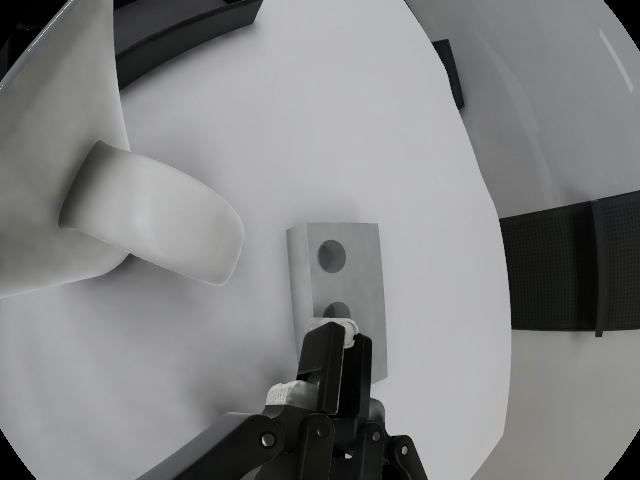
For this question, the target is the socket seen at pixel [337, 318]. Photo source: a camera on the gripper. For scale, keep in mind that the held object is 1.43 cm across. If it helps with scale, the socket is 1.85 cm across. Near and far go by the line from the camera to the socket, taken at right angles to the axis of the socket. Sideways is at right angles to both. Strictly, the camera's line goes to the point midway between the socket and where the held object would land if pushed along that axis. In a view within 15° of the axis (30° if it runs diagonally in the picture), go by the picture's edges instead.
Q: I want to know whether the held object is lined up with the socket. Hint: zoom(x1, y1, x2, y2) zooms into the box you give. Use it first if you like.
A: zoom(240, 280, 360, 400)
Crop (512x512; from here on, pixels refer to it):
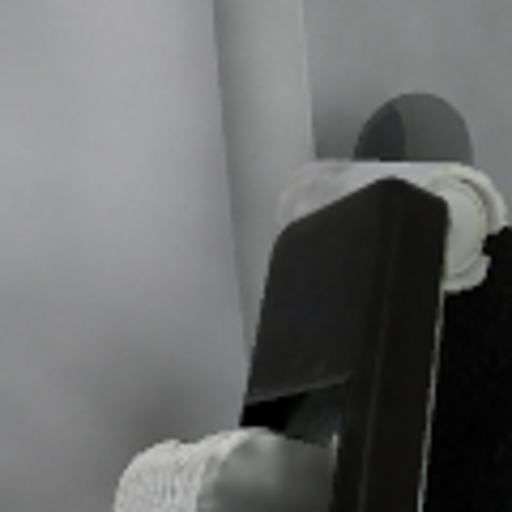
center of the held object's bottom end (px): (325, 216)
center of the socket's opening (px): (414, 162)
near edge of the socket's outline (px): (356, 143)
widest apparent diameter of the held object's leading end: 114 px
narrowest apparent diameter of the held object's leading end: 102 px
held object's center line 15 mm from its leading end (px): (390, 223)
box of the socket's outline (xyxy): [352, 92, 472, 231]
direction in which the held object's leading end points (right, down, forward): [-0.49, 0.25, 0.83]
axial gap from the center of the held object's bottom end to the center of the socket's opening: 1.2 mm
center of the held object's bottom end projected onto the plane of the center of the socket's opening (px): (320, 214)
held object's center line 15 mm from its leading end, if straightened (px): (389, 241)
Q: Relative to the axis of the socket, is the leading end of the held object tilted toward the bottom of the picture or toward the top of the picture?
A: down
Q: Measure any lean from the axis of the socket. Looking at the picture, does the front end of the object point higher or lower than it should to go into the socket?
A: lower
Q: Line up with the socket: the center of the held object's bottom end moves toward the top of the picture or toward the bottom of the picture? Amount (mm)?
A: 10.0 mm up
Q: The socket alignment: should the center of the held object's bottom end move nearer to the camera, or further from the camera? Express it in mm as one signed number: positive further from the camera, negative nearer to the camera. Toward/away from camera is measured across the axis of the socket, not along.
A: 11.0
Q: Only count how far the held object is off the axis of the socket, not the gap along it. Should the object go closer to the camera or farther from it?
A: Farther
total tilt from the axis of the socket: 8°
